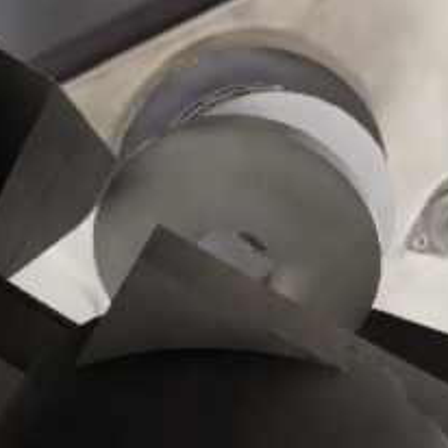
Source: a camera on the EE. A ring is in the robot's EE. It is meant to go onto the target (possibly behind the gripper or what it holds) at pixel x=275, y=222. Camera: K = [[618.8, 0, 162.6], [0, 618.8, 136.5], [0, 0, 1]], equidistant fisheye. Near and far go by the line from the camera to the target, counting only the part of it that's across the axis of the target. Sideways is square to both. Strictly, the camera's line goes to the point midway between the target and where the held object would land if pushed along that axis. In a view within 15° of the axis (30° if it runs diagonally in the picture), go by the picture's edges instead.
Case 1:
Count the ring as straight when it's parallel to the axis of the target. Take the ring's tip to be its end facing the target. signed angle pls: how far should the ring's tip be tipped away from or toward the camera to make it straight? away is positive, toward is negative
+2°

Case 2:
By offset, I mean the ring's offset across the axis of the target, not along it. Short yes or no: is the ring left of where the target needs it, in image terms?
Yes

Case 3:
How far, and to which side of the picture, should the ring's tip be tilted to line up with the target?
20° to the left

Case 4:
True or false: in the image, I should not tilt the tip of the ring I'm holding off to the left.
False

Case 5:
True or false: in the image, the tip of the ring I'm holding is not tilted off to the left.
True
